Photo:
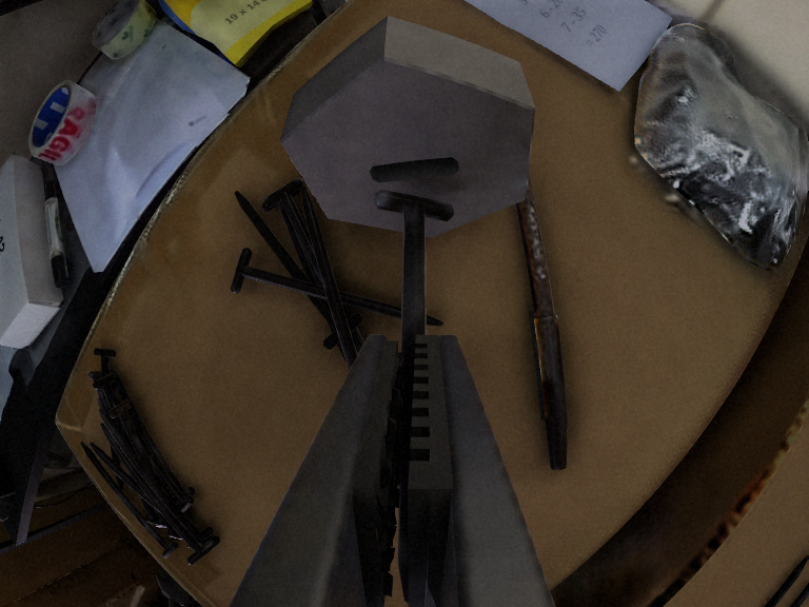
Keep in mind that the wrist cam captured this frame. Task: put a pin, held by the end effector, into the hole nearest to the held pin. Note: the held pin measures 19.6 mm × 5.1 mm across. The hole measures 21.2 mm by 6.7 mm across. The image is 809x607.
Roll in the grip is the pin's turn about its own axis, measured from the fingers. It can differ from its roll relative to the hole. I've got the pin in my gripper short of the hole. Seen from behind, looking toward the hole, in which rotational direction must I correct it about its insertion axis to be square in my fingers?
Counter-clockwise

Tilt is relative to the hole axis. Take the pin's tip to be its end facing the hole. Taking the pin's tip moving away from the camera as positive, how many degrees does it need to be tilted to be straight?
2°

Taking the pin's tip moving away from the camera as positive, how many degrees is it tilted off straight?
-2°

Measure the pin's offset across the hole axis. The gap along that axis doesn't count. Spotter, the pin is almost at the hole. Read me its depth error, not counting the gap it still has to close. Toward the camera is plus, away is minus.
-4.7 mm

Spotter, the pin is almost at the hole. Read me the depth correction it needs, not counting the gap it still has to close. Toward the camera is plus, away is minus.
+4.7 mm

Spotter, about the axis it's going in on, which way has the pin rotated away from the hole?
Clockwise

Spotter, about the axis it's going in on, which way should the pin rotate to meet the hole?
Counterclockwise

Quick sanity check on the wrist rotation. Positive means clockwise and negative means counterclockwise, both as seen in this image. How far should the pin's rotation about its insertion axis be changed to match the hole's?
-27°
